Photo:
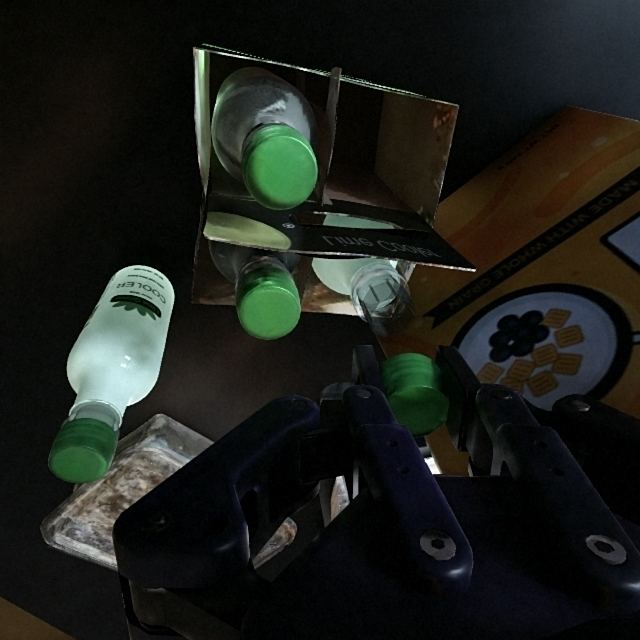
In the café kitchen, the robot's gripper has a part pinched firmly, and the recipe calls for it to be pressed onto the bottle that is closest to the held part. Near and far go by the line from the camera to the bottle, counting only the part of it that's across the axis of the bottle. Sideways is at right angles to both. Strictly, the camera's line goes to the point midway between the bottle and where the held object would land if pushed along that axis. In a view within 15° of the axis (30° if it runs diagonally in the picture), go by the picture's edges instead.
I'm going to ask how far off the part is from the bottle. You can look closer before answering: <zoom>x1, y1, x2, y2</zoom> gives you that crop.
<zoom>250, 280, 470, 500</zoom>
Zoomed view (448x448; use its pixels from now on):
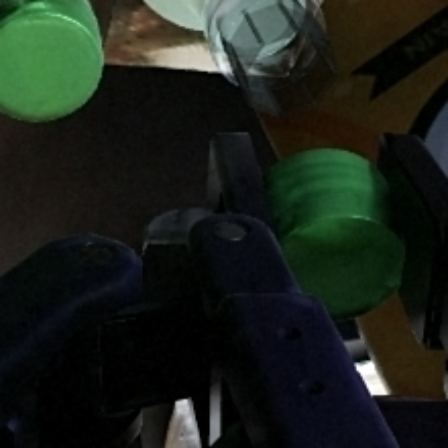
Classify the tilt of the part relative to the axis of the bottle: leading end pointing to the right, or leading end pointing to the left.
right
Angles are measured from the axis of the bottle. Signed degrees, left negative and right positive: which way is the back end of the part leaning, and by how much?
-9°
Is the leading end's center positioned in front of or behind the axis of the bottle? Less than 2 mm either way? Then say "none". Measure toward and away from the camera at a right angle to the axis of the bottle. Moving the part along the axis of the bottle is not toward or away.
behind
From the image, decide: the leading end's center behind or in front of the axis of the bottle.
behind
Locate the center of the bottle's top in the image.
(289, 74)
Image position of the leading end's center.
(317, 202)
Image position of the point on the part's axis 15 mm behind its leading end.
(331, 262)
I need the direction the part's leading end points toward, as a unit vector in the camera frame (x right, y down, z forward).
[-0.01, -0.55, 0.83]
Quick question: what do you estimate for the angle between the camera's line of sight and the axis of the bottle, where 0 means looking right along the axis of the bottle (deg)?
36°
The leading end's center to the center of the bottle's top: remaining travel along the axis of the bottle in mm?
30.6 mm
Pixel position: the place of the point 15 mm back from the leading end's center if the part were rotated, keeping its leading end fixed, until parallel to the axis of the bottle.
(345, 258)
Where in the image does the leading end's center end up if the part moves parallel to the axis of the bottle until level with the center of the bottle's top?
(270, 110)
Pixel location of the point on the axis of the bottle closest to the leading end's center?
(340, 162)
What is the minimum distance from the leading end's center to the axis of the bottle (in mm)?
9.1 mm
